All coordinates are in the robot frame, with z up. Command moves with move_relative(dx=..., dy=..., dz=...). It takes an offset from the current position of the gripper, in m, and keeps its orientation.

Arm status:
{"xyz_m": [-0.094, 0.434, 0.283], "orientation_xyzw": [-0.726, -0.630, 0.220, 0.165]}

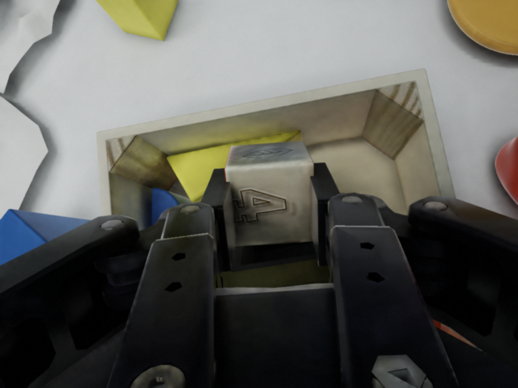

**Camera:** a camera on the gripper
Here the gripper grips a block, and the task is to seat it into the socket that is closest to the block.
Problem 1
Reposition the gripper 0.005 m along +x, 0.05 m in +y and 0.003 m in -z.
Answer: move_relative(dx=0.005, dy=0.050, dz=-0.003)
